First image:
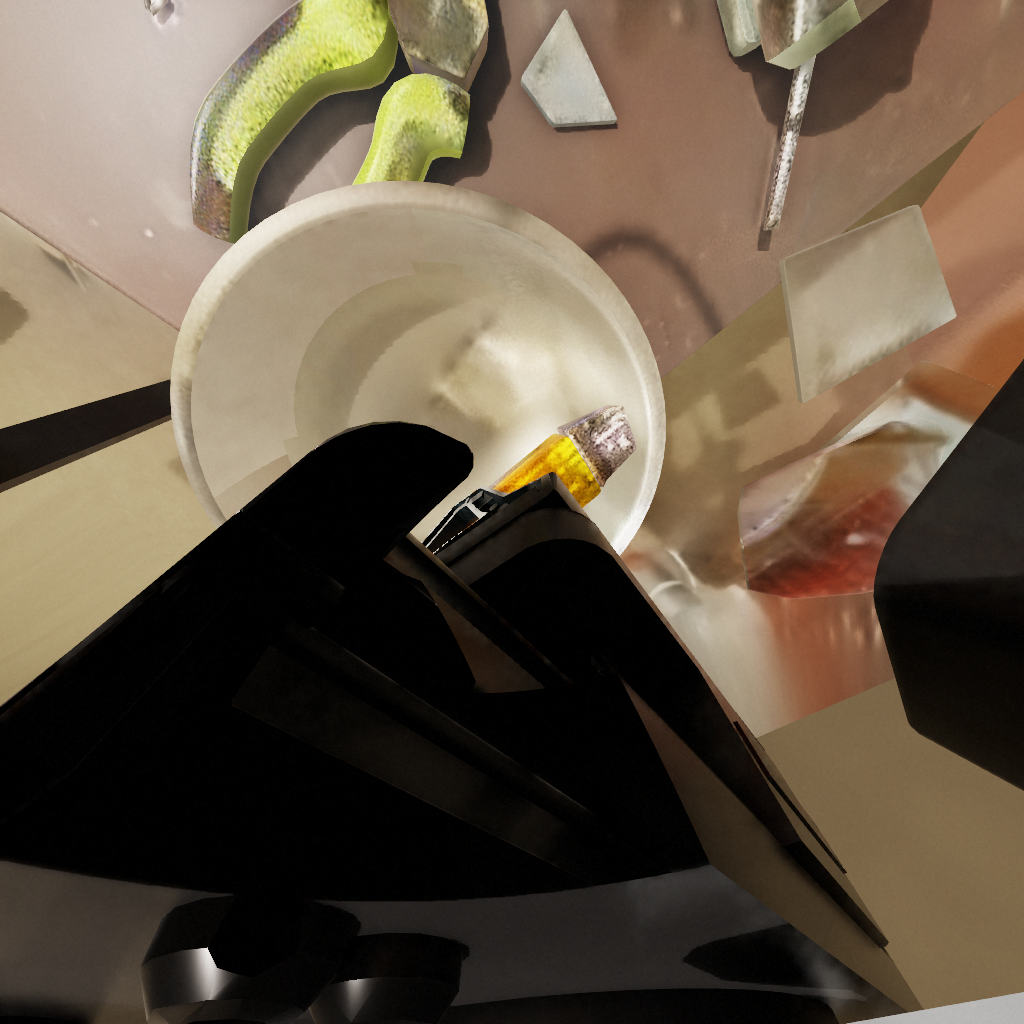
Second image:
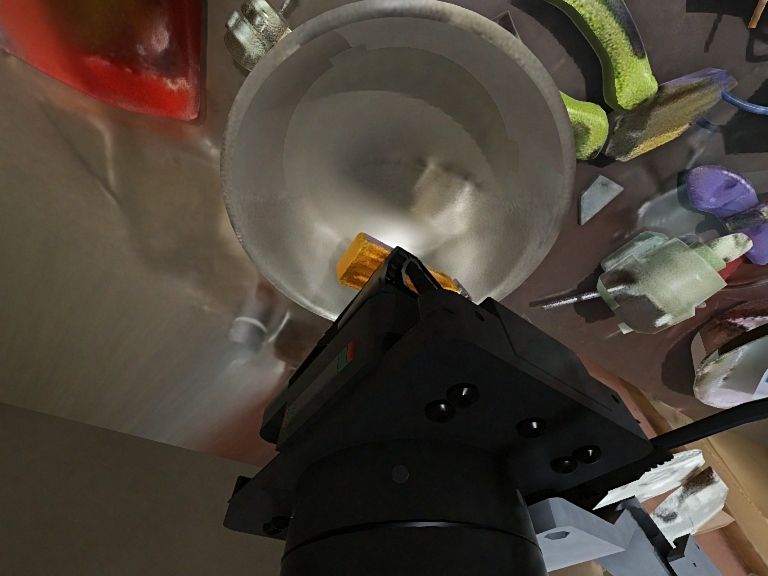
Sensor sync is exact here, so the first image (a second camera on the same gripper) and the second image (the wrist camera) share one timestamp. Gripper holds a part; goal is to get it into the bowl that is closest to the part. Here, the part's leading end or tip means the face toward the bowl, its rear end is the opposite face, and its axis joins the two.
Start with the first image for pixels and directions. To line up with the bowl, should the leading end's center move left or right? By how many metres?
left, 0.0298 m

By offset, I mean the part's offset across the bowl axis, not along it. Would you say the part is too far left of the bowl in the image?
No

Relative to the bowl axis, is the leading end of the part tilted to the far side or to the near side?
far side

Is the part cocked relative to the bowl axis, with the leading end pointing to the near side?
no

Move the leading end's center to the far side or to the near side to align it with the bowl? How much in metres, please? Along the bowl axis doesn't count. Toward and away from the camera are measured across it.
far side, 0.0001 m

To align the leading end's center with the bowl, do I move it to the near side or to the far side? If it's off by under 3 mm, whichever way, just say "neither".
neither

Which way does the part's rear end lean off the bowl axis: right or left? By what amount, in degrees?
right, 6°

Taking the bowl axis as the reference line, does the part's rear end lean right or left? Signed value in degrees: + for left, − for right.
-6
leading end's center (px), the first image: (526, 496)
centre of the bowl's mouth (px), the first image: (443, 485)
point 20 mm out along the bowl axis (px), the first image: (439, 513)
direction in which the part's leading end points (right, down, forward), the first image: [-0.20, -0.30, 0.93]
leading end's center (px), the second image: (411, 279)
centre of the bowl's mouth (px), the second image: (394, 220)
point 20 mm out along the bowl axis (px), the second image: (394, 241)
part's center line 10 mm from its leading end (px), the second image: (416, 291)
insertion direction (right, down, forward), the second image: [0.03, -0.65, 0.76]
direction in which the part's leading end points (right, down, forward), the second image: [-0.23, -0.66, 0.72]
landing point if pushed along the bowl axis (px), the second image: (410, 265)
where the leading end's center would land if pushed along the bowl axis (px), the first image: (522, 481)
